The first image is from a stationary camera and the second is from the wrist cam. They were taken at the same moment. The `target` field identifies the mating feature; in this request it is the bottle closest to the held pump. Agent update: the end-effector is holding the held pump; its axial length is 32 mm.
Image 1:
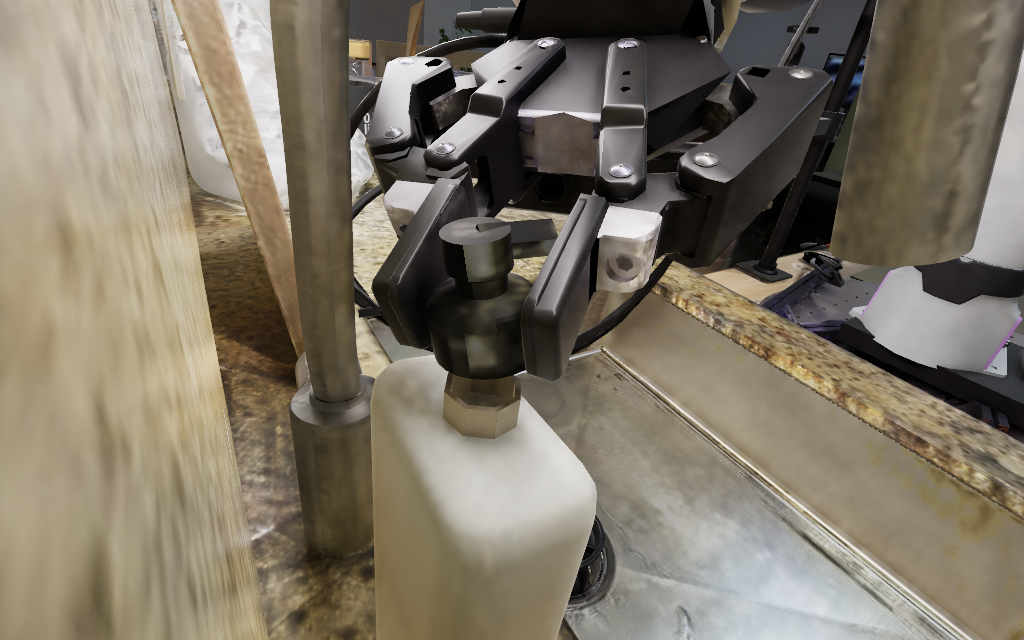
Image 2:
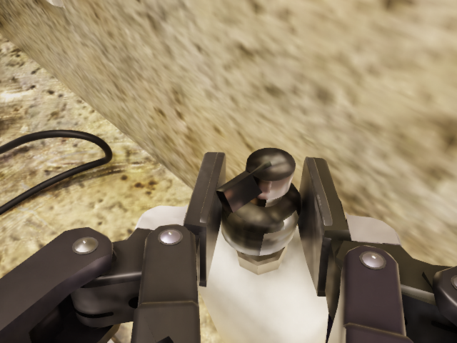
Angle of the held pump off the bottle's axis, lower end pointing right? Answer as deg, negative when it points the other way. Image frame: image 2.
-8
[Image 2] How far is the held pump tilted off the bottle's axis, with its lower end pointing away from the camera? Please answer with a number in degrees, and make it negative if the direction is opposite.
-9
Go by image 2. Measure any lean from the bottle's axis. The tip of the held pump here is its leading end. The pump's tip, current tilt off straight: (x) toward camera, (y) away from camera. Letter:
x
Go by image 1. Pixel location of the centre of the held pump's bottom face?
[489, 348]
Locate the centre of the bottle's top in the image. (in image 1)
[483, 385]
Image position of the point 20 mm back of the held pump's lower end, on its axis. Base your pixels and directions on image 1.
[480, 275]
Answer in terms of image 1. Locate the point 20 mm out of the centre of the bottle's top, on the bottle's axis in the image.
[491, 315]
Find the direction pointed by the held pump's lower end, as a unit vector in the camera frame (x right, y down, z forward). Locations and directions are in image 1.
[0.07, 0.81, 0.59]
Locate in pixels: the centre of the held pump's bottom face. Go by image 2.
[257, 225]
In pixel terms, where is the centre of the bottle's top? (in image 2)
[259, 239]
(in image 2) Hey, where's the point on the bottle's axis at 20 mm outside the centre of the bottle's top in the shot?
[258, 212]
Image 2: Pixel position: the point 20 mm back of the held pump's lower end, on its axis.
[265, 186]
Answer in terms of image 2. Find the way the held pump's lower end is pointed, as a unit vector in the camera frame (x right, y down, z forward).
[-0.07, 0.68, 0.73]
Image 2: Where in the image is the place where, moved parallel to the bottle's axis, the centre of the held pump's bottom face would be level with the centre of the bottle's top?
[258, 239]
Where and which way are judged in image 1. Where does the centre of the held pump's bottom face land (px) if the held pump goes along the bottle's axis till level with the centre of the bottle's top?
[485, 385]
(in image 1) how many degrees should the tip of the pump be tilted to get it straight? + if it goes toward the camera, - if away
+6°
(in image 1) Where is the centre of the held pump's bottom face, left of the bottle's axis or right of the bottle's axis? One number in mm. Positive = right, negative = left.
0.4
